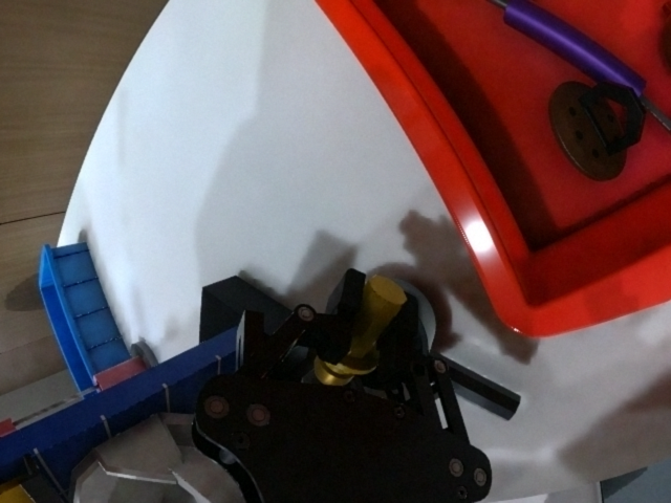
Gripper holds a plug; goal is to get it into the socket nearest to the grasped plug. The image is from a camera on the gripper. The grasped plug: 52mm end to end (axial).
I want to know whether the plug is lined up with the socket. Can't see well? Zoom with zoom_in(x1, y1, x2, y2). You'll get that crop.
zoom_in(170, 170, 430, 430)
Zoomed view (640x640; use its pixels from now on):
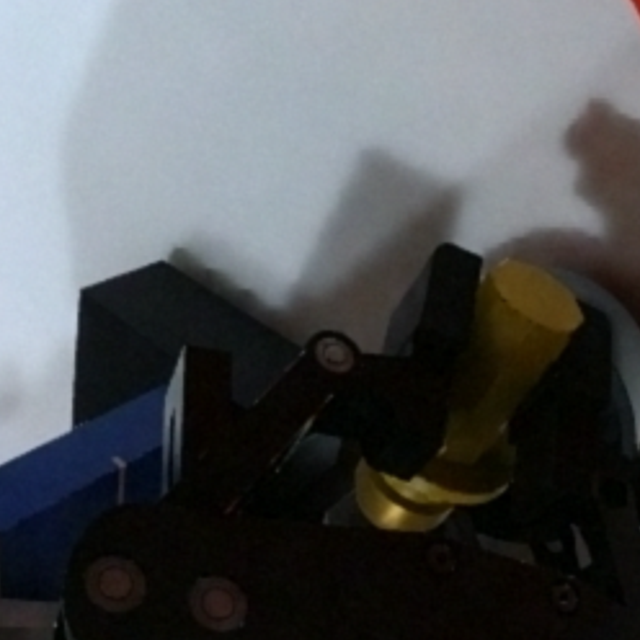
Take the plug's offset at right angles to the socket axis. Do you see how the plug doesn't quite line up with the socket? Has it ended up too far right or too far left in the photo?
It's ended up too far left.
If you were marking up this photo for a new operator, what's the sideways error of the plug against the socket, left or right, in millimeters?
Left, 4.5 mm
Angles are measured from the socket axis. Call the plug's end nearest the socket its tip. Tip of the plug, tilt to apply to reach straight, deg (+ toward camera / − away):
5°
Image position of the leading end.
(393, 502)
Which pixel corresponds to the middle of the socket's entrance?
(407, 535)
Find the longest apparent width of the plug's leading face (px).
87 px
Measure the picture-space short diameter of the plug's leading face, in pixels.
61 px
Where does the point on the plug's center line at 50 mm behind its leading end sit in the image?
(531, 304)
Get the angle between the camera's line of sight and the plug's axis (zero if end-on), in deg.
45°
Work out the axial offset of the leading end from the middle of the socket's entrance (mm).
7.7 mm
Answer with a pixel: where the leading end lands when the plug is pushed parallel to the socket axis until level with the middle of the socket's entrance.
(383, 531)
